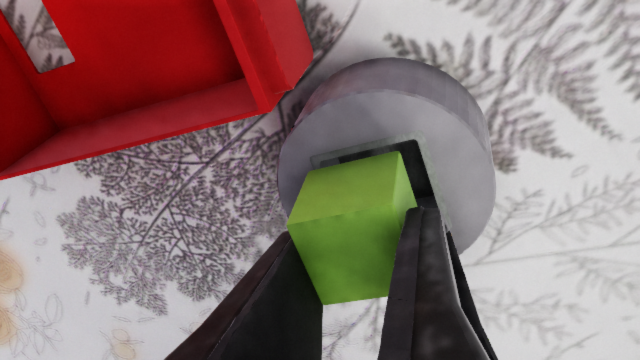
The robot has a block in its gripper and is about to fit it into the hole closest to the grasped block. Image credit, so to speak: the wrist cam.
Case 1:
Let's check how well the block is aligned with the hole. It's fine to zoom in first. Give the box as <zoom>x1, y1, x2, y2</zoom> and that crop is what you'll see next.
<zoom>240, 10, 550, 320</zoom>
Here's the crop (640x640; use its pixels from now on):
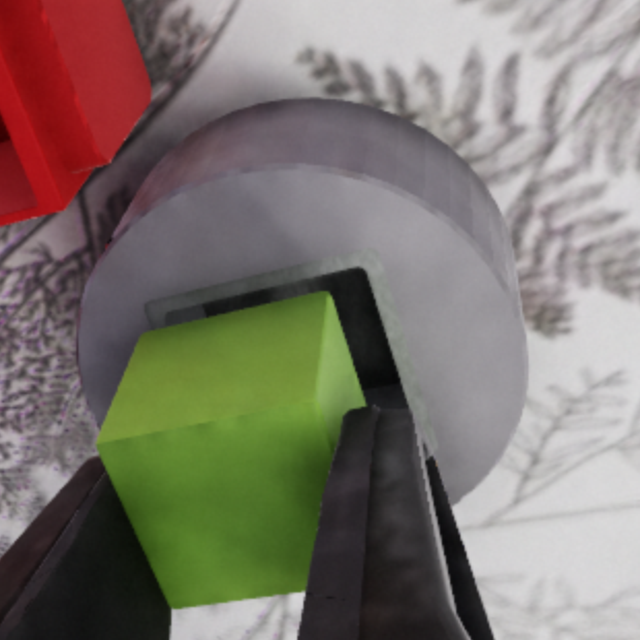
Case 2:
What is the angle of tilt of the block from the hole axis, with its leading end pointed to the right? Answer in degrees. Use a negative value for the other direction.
-1
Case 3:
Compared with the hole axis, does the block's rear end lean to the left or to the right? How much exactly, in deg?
Right, 1°
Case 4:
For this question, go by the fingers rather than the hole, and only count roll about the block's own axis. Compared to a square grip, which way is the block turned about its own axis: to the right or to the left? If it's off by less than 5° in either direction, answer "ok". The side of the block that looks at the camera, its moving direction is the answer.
ok
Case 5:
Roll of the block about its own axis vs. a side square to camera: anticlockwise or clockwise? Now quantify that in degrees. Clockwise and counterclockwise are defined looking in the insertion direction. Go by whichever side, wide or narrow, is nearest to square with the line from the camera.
Anticlockwise, 27°
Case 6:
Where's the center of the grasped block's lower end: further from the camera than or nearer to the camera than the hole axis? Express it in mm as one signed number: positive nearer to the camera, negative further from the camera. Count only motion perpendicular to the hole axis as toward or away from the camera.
-2.7
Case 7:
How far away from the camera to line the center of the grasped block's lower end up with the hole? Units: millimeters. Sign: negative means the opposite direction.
-2.7
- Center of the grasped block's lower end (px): [262, 391]
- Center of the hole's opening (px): [291, 378]
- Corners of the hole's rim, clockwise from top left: [161, 313], [364, 265], [420, 442], [229, 475]
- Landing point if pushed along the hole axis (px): [262, 389]
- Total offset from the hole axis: 4.2 mm
